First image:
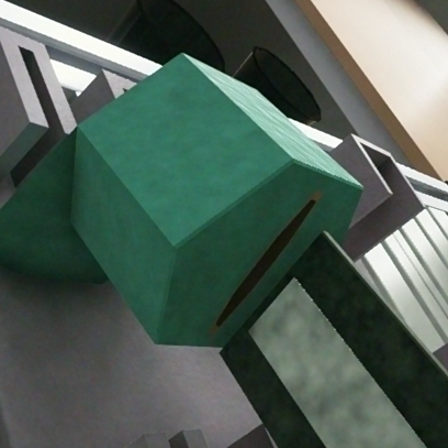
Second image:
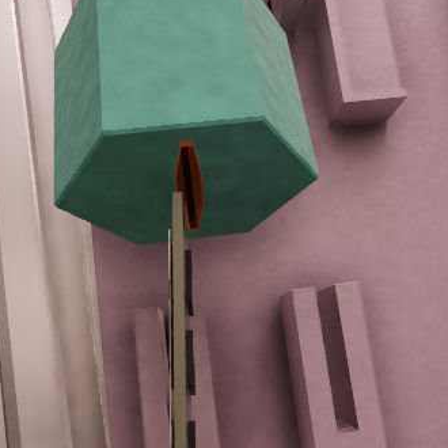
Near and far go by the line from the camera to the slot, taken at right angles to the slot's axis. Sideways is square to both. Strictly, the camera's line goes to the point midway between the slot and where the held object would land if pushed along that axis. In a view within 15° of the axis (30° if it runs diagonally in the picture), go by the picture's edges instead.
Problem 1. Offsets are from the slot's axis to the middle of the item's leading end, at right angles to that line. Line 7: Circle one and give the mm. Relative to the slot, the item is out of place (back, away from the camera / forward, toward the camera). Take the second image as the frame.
Back, away from the camera, 1.6 mm
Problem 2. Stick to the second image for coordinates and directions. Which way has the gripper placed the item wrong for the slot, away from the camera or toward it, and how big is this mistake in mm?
Away from the camera, 1.6 mm.
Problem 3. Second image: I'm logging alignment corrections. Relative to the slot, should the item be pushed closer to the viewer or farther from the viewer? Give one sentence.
It should be pushed closer to the viewer.
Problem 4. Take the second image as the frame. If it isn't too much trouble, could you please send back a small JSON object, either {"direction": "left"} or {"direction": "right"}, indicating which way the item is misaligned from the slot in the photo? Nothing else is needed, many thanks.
{"direction": "left"}
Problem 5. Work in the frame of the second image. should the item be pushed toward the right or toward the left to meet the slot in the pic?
toward the right
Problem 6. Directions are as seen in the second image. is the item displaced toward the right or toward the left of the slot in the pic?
toward the left
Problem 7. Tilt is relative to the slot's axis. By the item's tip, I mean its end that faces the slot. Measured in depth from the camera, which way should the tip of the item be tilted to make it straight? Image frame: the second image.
Away from the camera
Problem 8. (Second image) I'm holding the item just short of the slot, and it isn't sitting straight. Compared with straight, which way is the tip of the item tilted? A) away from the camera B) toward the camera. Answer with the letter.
B
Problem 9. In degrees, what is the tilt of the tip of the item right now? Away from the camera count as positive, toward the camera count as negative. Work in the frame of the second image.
-2°
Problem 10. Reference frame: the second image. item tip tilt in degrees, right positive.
5
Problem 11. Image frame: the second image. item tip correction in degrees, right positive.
-5
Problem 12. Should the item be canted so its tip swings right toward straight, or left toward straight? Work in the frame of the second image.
Left
